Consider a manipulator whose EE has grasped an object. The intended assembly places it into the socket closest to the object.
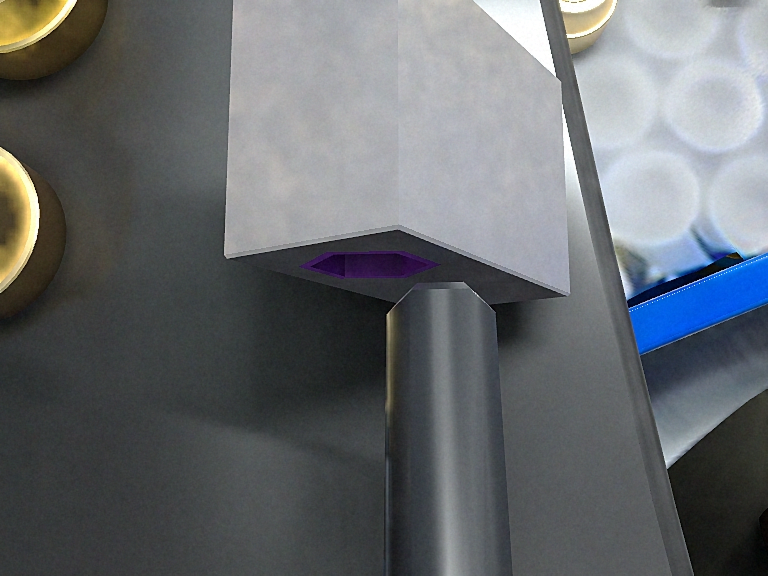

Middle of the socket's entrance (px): (369, 265)
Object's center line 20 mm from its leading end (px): (443, 421)
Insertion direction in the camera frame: [0.00, -0.98, 0.19]
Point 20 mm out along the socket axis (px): (369, 384)
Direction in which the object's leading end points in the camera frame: [0.01, -0.85, 0.53]
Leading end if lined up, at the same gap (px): (369, 311)
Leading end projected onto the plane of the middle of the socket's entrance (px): (439, 254)
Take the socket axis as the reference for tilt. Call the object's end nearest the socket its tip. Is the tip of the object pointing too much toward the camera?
No
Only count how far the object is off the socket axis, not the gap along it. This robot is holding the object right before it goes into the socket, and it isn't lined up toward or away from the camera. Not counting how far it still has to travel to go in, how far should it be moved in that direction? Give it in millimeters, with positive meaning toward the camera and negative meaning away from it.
-8.0 mm
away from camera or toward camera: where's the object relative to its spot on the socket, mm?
toward camera, 8.0 mm
